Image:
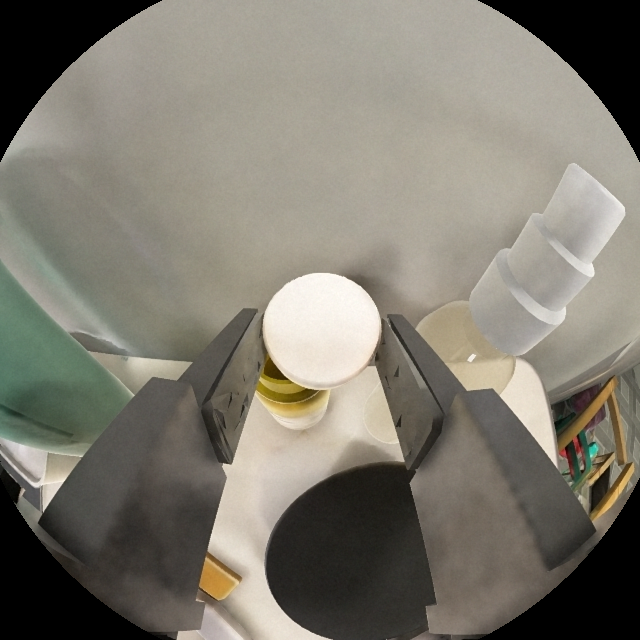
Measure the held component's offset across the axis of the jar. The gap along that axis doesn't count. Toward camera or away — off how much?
2 mm toward the camera.
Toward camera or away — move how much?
2 mm away from the camera.
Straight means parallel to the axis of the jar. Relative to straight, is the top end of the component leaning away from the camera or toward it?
It leans 13.8 degrees toward the camera.
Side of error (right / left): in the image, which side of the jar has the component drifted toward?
Right
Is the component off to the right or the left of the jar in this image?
The right
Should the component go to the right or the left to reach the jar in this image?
The left
